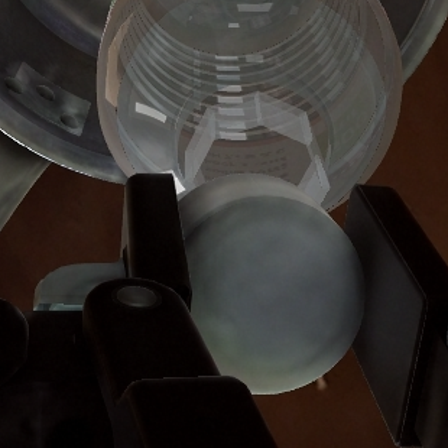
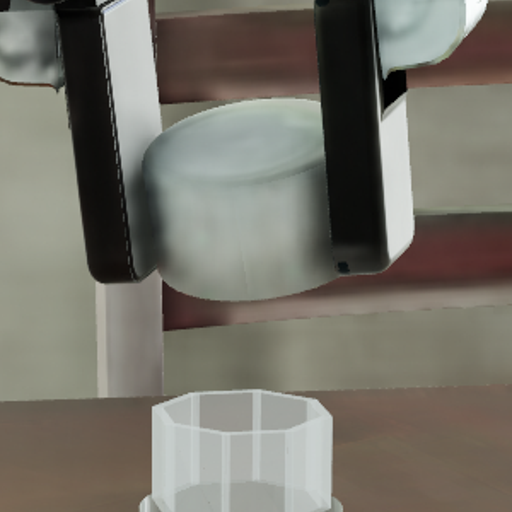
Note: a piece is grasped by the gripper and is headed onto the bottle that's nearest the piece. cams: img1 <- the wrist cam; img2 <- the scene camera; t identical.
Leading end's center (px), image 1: [245, 266]
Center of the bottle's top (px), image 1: [256, 184]
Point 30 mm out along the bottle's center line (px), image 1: [266, 269]
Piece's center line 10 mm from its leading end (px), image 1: [256, 285]
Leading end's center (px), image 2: [267, 252]
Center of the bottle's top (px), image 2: [241, 411]
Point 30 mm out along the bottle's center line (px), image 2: [243, 194]
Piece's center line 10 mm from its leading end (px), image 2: [256, 185]
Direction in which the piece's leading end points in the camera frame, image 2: [0.17, 0.88, 0.44]
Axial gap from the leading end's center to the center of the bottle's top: 21 mm
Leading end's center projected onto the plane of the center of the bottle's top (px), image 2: [265, 404]
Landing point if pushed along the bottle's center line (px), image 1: [240, 206]
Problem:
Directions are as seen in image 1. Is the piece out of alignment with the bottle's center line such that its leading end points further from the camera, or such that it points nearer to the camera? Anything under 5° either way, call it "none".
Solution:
Further
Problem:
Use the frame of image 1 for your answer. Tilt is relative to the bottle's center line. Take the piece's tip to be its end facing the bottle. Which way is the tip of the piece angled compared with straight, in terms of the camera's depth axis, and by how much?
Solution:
Away from the camera, 13°
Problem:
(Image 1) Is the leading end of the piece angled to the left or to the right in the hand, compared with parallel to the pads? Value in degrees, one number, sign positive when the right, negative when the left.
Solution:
0
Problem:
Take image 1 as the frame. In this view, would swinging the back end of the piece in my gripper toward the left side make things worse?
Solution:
No
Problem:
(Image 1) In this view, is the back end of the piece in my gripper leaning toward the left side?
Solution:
No
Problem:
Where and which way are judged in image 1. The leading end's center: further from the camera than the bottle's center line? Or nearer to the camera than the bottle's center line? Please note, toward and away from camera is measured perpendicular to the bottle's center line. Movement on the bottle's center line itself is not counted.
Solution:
Further
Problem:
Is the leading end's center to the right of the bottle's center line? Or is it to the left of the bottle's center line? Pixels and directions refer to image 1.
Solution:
Left
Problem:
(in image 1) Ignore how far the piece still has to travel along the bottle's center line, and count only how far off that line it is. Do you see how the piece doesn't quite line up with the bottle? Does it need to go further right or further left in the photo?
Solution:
It needs to go further right.
